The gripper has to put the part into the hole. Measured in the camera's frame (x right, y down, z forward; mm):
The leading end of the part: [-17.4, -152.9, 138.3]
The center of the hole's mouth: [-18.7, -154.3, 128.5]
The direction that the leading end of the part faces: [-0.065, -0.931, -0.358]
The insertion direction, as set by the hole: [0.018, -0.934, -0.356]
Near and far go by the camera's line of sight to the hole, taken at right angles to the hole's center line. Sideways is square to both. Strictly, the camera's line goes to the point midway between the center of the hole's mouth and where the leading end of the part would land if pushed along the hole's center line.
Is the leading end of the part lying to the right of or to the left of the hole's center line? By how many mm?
2 mm right
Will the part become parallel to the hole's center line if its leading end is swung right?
yes
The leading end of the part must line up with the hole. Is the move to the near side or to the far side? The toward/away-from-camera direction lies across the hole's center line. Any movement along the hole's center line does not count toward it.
near side
